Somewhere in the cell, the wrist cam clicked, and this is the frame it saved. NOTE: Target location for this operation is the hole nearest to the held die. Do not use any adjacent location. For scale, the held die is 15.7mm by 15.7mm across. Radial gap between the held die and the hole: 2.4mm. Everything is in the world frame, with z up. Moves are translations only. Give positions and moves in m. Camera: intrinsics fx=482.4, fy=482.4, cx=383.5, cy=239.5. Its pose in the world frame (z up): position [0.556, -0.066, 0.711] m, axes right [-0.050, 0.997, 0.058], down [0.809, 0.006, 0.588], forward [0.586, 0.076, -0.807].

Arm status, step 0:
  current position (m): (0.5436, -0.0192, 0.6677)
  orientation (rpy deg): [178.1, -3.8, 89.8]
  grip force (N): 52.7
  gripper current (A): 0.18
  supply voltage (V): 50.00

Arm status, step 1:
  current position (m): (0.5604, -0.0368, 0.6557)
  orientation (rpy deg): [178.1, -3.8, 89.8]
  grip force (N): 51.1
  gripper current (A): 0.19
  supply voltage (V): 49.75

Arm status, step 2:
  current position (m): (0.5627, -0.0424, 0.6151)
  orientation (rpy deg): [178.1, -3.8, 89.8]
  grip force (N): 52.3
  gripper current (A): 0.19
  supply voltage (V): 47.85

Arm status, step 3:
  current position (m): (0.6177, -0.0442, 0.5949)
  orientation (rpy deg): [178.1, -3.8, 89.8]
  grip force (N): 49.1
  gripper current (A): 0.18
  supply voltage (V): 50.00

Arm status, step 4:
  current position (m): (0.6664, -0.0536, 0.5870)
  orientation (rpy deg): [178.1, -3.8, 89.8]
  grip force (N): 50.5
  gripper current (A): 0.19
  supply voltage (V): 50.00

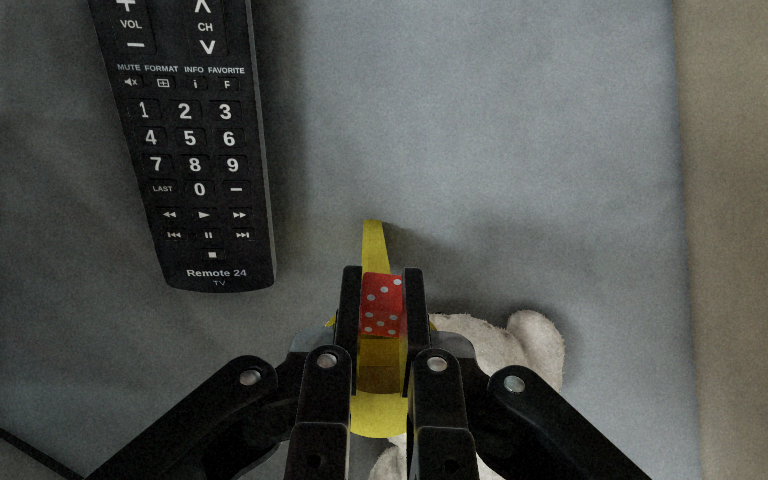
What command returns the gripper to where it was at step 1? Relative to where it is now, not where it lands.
(-0.1060, 0.0168, 0.0687)

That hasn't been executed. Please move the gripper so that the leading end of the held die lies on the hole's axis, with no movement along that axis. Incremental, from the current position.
(0.0000, 0.0000, 0.0024)

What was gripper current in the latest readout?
0.19 A
